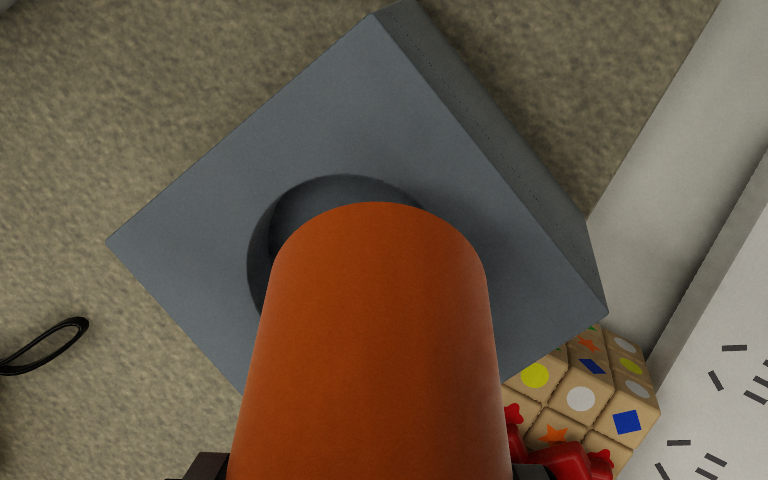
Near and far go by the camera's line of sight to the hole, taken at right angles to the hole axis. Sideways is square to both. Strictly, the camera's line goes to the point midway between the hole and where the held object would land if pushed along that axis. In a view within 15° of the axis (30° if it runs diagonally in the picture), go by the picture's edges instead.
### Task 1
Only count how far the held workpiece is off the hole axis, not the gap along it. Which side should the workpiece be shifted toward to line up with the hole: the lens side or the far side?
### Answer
the far side

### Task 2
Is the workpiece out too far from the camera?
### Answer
No

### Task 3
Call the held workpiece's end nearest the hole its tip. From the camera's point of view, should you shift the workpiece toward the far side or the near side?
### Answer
The far side

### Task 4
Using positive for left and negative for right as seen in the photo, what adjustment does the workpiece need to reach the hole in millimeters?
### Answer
+7.8 mm

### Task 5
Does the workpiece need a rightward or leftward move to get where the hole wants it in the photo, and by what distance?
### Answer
Leftward, 7.8 mm

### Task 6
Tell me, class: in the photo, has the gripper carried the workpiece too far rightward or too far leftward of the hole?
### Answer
It has carried it too far rightward.

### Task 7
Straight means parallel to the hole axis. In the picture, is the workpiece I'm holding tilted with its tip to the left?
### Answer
Yes

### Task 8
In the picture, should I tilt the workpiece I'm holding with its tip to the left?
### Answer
No

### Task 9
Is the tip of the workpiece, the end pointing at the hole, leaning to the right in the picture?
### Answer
No

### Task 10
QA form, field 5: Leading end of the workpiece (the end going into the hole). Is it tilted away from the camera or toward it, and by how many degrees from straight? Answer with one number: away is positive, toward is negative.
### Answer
-11.0°

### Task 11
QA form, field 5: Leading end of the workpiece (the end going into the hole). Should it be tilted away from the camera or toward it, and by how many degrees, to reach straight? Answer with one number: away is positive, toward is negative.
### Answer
11.0°

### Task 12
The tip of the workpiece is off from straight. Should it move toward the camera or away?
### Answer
away
